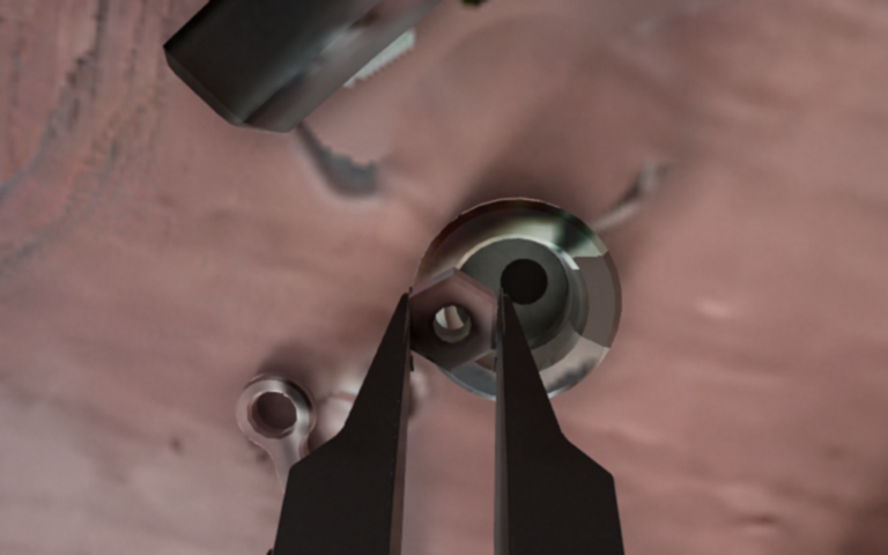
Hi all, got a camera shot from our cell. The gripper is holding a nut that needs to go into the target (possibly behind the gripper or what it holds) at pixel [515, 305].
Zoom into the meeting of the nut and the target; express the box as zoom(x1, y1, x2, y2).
zoom(270, 155, 670, 555)
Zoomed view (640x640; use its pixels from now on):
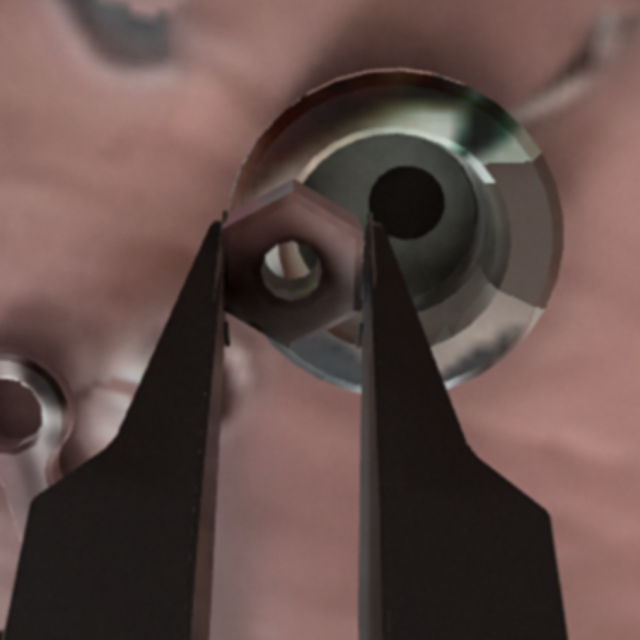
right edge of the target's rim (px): (509, 243)
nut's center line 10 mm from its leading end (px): (291, 273)
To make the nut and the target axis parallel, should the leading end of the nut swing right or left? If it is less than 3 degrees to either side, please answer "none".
right
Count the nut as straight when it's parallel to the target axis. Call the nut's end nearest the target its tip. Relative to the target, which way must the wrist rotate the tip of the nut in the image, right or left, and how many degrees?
Right, 4.7 degrees
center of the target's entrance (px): (393, 241)
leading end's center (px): (291, 250)
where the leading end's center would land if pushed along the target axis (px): (295, 240)
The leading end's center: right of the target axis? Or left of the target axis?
left
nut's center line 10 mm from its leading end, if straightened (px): (283, 273)
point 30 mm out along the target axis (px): (401, 321)
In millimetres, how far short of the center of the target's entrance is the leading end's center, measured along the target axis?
Hard to tell from nearly end-on: roughly 1 to 13 mm. A look from the side would help.
